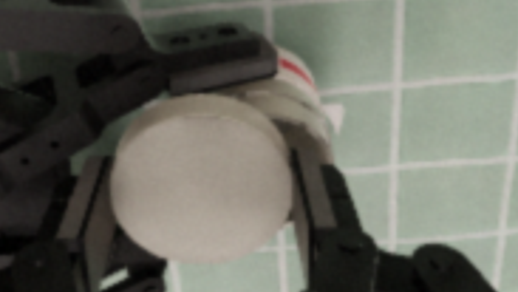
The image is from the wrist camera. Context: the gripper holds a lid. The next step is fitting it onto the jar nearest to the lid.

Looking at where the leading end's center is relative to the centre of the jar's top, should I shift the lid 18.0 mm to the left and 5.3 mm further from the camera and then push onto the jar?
No. That move goes the wrong way. Move the lid 18.0 mm to the right and 5.3 mm further from the camera. Then slide it straight on.
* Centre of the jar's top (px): (261, 175)
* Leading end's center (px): (202, 169)
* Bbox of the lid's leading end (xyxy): [115, 93, 289, 237]
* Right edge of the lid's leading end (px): (289, 164)
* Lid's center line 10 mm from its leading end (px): (201, 191)
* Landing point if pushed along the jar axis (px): (202, 165)
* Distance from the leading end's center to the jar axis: 18.7 mm
